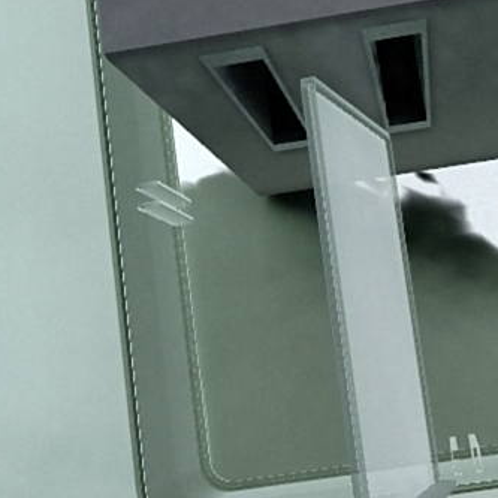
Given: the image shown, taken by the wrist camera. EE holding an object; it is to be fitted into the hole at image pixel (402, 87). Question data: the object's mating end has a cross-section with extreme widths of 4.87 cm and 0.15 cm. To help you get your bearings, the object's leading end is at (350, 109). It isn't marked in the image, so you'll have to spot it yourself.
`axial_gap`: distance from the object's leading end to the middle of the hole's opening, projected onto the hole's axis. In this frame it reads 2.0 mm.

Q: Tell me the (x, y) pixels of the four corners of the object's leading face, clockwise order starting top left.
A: (299, 76), (311, 74), (389, 134), (380, 135)
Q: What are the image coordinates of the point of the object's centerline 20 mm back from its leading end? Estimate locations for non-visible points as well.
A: (370, 254)
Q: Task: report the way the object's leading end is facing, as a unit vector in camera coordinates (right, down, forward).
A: [-0.12, -0.96, 0.24]
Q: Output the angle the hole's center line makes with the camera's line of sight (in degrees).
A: 77
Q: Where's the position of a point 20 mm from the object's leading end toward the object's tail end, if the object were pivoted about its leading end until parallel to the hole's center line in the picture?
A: (372, 253)
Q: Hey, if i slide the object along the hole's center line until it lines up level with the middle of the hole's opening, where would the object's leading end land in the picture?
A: (348, 95)
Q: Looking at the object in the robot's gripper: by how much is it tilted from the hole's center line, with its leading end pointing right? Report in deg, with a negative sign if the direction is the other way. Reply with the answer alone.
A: +1
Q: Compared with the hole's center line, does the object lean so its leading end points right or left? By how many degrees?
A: 1 degree right
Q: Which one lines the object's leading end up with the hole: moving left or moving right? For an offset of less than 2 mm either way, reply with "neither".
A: Right
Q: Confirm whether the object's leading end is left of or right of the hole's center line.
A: Left
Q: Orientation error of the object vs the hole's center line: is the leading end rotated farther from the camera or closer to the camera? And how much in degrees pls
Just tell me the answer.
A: 1 degree closer
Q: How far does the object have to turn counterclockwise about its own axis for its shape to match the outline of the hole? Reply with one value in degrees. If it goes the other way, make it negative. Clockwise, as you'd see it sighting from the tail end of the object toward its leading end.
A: -9
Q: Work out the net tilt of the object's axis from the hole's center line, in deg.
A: 1
